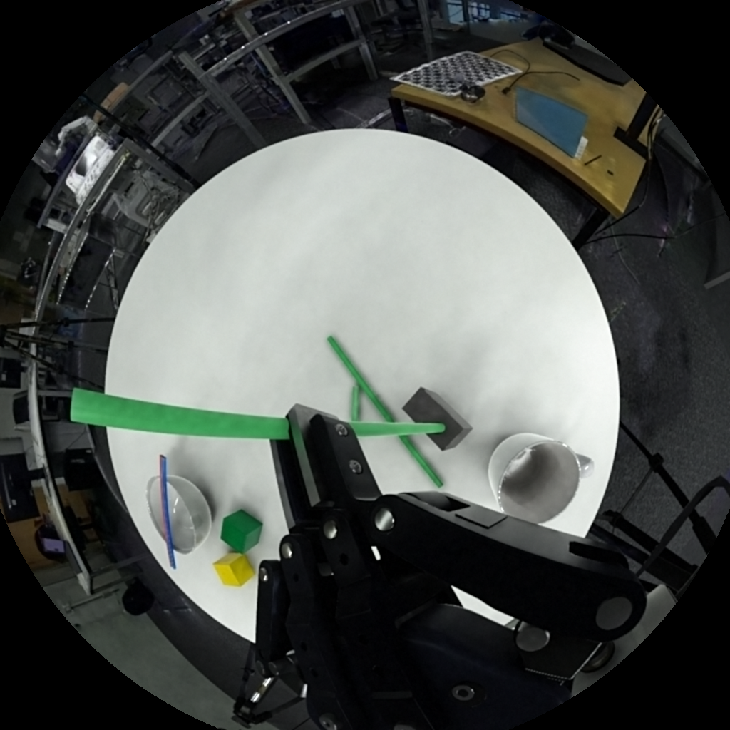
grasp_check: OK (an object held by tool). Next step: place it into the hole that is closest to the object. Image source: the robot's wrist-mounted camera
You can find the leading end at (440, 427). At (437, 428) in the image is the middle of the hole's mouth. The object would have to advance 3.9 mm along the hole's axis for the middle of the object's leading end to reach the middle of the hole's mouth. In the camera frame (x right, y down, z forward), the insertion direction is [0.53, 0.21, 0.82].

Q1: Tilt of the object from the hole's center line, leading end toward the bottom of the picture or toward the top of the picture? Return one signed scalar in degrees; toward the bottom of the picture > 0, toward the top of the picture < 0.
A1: -1
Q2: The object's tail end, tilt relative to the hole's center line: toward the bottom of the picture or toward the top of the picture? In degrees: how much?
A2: Down, 1°
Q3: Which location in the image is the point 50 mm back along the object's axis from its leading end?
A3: (421, 428)
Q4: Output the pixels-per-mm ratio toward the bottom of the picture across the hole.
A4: 1.1
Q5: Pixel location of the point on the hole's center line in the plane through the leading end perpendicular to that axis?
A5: (436, 428)
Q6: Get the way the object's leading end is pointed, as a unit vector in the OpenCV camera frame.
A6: [0.55, 0.20, 0.81]
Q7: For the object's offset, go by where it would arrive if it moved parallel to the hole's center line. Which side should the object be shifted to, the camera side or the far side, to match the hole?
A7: The far side, 4.1 mm.
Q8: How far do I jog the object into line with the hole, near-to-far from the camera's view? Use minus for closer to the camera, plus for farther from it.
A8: +4.1 mm
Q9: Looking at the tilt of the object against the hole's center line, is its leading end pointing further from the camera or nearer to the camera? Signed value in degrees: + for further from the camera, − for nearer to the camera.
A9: -1
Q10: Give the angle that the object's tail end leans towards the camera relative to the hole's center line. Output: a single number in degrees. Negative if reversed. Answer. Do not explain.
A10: -1
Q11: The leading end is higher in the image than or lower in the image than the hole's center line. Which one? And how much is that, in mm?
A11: Higher, 0.5 mm
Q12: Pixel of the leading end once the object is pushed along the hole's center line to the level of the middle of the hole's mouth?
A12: (442, 427)
